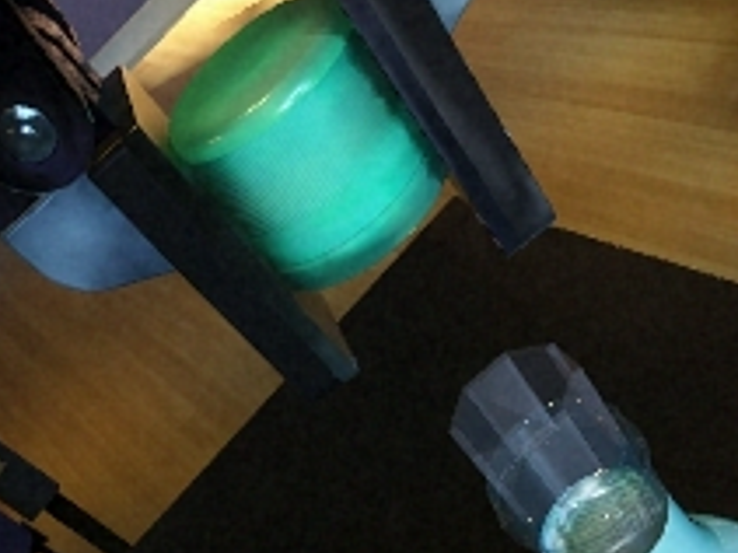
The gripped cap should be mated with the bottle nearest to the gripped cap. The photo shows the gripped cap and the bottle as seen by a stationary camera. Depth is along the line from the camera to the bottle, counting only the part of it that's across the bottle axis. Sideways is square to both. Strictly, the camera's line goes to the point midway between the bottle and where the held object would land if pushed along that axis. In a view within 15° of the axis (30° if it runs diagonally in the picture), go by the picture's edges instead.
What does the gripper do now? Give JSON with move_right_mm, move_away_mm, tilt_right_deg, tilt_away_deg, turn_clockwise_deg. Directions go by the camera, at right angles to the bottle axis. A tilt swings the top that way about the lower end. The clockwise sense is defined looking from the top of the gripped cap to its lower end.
{"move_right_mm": 1.7, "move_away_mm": -6.0, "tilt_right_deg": 0, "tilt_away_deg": -1, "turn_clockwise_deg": 0}
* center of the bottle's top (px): (513, 400)
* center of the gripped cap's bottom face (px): (359, 212)
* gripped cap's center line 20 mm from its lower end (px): (251, 68)
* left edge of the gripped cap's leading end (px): (277, 280)
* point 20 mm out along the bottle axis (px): (439, 298)
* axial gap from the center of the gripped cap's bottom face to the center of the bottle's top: 32 mm
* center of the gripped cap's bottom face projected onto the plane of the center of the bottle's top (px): (487, 386)
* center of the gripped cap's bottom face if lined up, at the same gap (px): (385, 223)
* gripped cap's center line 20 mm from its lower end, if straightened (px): (252, 69)
